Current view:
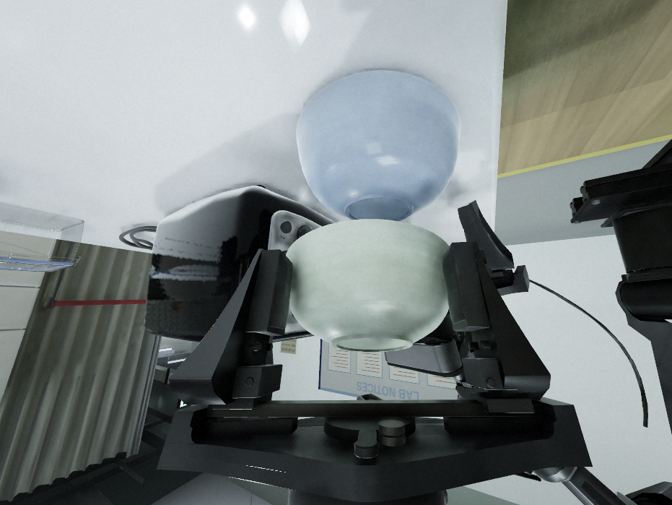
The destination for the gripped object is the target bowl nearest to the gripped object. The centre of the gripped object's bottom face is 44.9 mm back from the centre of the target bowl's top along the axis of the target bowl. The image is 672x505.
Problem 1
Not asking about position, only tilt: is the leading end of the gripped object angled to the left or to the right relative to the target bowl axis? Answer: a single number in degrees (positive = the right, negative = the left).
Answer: -1

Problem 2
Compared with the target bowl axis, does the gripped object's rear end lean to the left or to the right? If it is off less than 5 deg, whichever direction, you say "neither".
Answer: neither

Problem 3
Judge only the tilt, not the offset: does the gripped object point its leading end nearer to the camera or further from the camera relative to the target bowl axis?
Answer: Further

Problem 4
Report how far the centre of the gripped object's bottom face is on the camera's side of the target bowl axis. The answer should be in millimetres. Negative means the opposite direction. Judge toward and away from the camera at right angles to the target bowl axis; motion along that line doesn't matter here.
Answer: -14
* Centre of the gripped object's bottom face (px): (369, 271)
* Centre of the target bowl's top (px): (378, 212)
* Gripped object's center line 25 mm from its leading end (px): (370, 301)
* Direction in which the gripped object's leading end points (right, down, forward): [-0.01, -0.84, 0.54]
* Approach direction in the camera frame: [0.00, -0.97, 0.23]
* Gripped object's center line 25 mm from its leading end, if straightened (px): (369, 303)
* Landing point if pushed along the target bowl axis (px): (369, 219)
